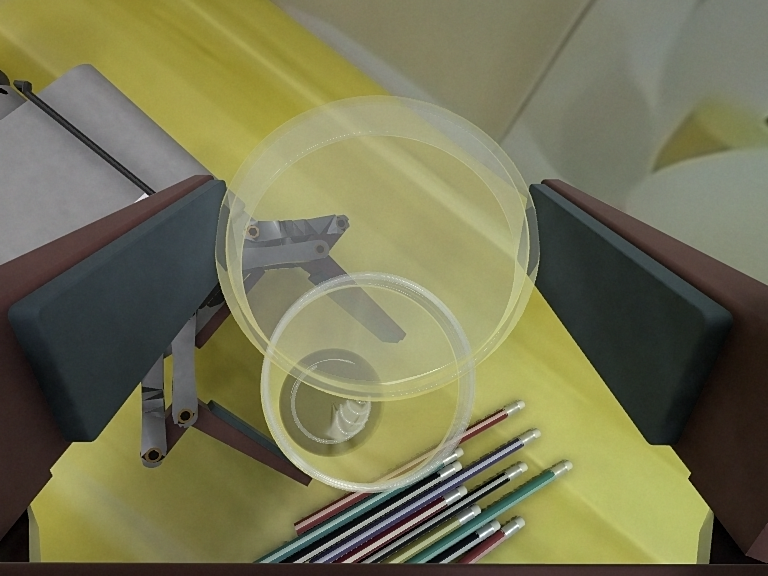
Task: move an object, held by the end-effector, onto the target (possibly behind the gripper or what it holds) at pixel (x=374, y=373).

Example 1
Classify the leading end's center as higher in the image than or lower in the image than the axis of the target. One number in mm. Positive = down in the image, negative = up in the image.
-26.1
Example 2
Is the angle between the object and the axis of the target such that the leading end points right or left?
Right
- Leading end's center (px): (378, 252)
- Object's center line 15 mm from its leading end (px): (377, 227)
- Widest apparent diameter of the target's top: 223 px
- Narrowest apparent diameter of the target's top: 212 px
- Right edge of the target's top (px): (477, 375)
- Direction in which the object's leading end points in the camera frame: [0.00, 0.28, 0.96]
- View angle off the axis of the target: 12°
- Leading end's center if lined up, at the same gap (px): (397, 357)
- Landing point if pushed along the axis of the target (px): (360, 290)
